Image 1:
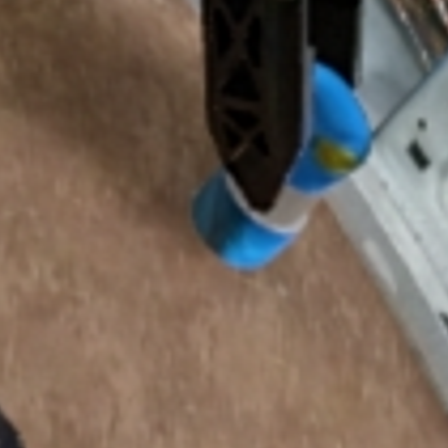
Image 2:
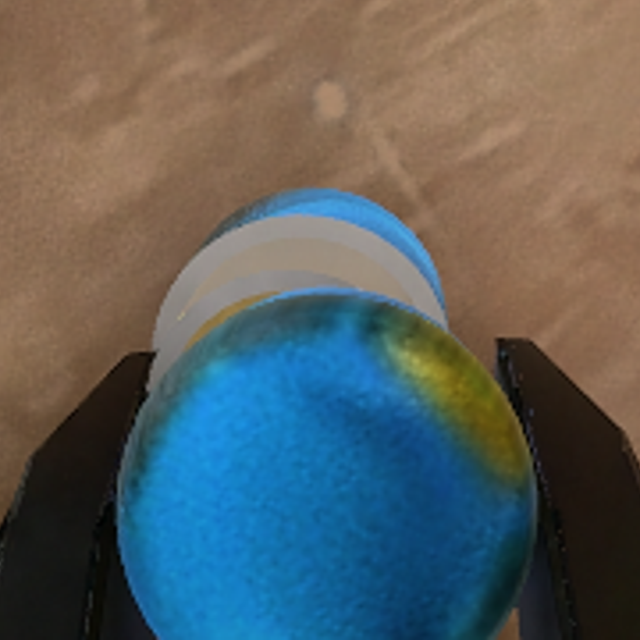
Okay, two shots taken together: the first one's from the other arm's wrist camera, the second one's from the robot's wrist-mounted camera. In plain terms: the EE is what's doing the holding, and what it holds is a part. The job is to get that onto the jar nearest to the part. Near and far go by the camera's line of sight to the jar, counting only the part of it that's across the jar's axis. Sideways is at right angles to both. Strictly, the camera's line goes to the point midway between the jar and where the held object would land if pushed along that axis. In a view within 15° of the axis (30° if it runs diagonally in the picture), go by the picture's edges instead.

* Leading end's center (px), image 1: (291, 143)
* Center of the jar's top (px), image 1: (298, 156)
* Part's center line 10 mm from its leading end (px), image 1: (314, 126)
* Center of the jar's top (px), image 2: (289, 412)
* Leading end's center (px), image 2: (329, 471)
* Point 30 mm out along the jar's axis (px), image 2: (258, 536)
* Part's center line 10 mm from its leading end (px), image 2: (328, 491)
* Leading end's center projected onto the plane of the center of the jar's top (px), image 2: (331, 456)
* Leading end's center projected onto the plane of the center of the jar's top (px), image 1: (283, 151)
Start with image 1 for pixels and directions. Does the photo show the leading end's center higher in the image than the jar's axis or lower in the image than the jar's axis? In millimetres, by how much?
Higher, 4 mm
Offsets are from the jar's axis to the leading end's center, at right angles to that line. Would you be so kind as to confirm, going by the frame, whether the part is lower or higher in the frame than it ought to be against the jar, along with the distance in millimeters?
Higher, 4 mm
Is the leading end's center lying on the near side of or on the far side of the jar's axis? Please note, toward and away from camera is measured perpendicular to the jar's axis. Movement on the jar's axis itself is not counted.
Near side
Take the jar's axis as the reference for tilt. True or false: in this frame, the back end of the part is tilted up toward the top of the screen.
False
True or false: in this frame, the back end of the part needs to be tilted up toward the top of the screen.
True
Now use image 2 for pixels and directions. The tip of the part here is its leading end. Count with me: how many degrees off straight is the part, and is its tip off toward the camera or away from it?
10 degrees, away from the camera.
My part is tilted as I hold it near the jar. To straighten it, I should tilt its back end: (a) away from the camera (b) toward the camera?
a
